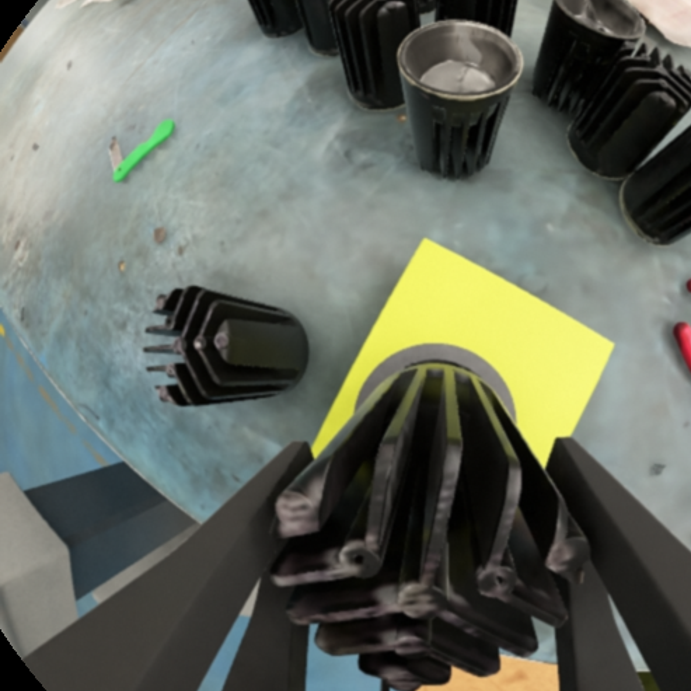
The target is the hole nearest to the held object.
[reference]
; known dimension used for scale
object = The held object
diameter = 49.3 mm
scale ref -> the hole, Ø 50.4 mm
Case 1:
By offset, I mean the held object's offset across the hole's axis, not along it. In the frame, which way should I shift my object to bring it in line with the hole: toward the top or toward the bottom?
top

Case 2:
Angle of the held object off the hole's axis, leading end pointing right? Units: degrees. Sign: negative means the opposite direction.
1

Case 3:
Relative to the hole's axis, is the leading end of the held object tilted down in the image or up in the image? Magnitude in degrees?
Up, 4°

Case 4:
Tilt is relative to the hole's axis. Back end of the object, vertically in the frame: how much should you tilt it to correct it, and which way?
4°, up

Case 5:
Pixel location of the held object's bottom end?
(434, 441)

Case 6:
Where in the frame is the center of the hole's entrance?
(434, 425)

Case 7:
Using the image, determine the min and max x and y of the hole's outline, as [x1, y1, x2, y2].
[368, 359, 501, 488]

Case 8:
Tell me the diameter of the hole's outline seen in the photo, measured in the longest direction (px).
133 px

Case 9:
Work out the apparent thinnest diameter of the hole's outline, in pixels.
129 px

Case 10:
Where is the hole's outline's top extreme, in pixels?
(434, 359)

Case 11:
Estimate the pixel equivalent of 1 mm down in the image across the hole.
2.6

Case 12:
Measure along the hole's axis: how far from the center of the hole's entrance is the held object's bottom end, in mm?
Can't tell exactly when looking along the axis: roughly 11 to 26 mm. A side view would help.

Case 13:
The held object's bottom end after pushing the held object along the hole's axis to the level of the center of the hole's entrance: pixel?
(434, 428)

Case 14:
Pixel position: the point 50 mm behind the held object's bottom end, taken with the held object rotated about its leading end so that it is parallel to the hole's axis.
(432, 498)

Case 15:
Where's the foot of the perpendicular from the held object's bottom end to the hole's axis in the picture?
(434, 438)
